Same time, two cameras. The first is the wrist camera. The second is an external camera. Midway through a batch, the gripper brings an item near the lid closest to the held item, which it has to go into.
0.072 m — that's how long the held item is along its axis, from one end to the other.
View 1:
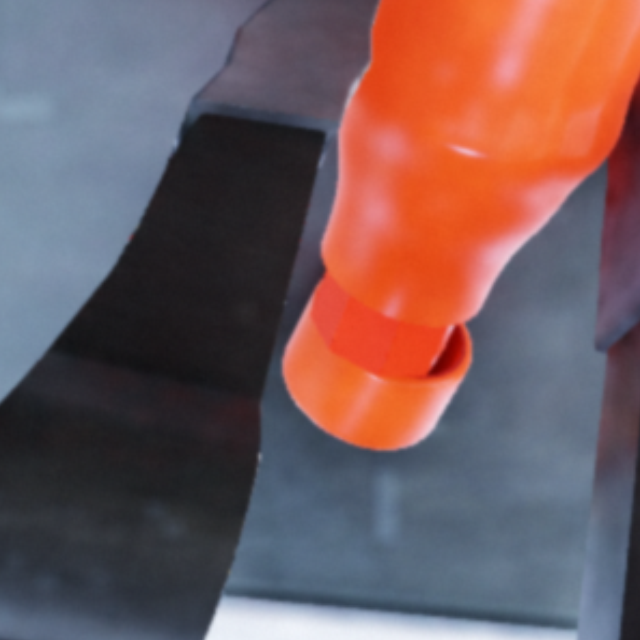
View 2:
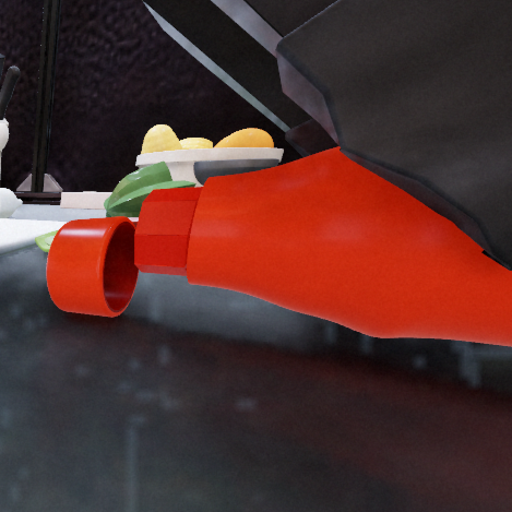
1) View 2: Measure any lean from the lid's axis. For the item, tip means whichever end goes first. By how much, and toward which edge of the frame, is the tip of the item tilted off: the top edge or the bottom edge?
3° toward the top edge

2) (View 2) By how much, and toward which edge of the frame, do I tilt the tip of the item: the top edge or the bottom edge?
3° toward the bottom edge

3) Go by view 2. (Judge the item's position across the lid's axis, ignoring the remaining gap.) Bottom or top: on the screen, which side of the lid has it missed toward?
top

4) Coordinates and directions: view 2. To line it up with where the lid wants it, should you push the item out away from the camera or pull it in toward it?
Pull in

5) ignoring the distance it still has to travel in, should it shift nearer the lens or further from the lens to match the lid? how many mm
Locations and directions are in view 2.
nearer the lens, 3.0 mm

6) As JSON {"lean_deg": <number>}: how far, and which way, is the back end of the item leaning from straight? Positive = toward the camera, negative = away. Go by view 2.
{"lean_deg": -4}
